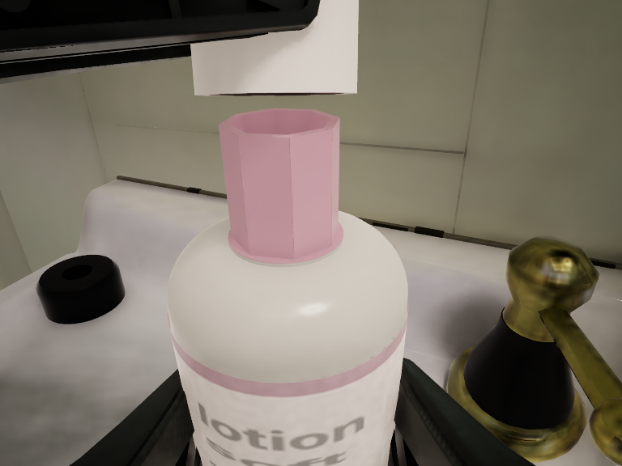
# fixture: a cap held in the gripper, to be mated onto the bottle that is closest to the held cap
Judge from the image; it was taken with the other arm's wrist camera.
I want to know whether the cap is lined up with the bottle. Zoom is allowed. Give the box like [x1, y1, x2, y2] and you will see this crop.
[130, 0, 380, 250]
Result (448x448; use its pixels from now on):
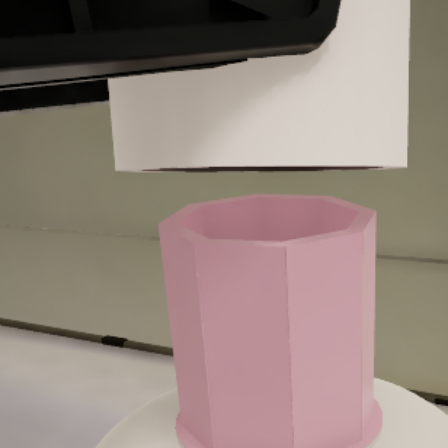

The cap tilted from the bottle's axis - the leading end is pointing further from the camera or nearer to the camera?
Nearer

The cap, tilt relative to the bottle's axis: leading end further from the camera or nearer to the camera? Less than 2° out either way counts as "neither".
Nearer

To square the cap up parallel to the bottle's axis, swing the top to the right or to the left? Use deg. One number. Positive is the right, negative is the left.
-1
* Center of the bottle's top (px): (267, 216)
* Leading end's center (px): (263, 169)
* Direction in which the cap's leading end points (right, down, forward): [0.01, 0.96, 0.29]
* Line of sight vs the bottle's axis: 76°
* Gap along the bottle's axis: 4.0 mm
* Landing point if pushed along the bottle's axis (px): (265, 217)
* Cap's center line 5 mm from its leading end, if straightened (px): (259, 104)
